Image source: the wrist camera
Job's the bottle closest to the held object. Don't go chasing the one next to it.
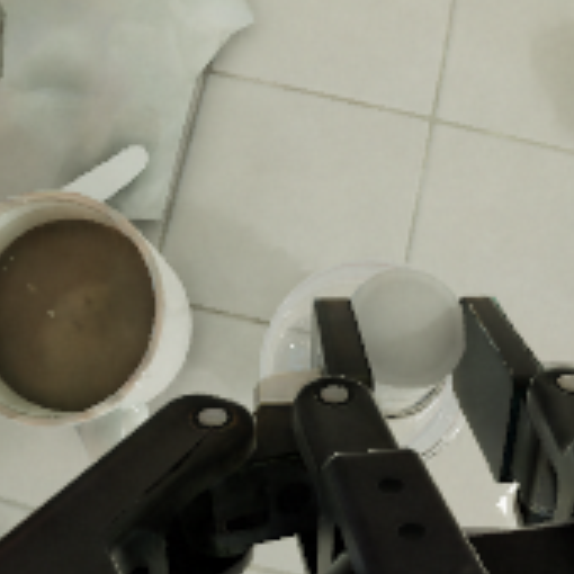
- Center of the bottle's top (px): (395, 362)
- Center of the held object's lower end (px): (394, 341)
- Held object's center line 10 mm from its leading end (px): (404, 330)
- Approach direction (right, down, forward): [-0.02, 0.26, 0.97]
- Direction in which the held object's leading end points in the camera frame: [-0.08, 0.41, 0.91]
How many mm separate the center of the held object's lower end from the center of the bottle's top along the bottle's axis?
Can't tell exactly from nearly end-on: about 9 to 29 mm. A look from the side would help.
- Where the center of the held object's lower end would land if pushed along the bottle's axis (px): (386, 343)
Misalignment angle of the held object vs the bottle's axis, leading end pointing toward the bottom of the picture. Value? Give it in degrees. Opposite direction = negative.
9
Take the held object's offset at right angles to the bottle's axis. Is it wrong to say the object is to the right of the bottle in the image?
Yes
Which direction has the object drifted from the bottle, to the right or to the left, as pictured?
It has drifted to the left.
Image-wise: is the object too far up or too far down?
Too far up
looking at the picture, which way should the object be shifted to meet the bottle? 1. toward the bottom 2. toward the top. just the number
1
